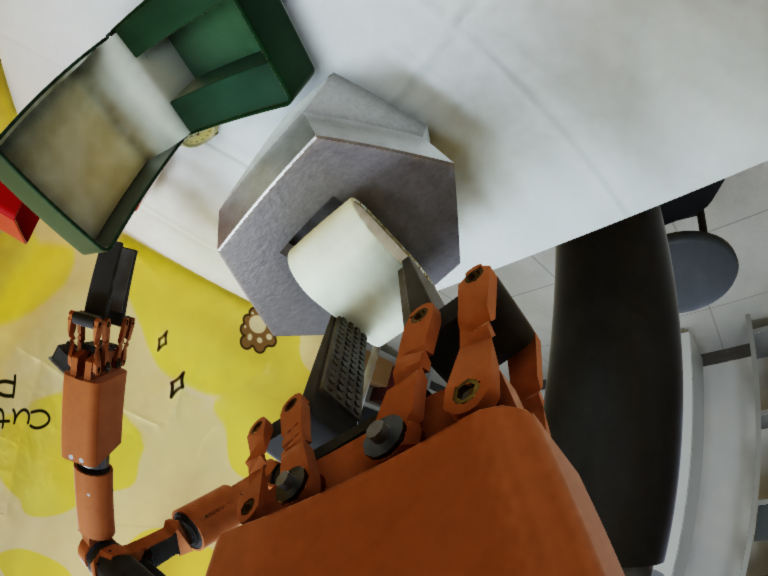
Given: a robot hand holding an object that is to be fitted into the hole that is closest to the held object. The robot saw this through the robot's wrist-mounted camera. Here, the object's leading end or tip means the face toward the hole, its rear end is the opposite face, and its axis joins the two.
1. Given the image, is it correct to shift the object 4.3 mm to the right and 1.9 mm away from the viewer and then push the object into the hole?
No. That move goes the wrong way. Tilt the object's rear end 5° to the right and 10° away from the viewer, pivoting on its leading end. Roll it 5° anticlockwise, as seen from its rear end. Move the object 4.3 mm to the left and 1.9 mm away from the viewer. Then slide it straight in.
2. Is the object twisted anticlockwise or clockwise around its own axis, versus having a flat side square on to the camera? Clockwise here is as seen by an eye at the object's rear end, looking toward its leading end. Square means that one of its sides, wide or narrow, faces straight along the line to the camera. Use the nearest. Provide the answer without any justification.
Anticlockwise
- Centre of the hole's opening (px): (354, 257)
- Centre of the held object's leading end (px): (363, 257)
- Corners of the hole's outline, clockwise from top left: (333, 194), (419, 261), (370, 304), (279, 252)
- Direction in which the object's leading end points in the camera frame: [-0.20, -0.58, 0.79]
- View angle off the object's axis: 32°
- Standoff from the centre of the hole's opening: 5.3 mm
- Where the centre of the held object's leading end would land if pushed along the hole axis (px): (360, 251)
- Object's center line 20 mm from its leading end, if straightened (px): (374, 280)
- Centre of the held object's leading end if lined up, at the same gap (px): (357, 262)
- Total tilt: 11°
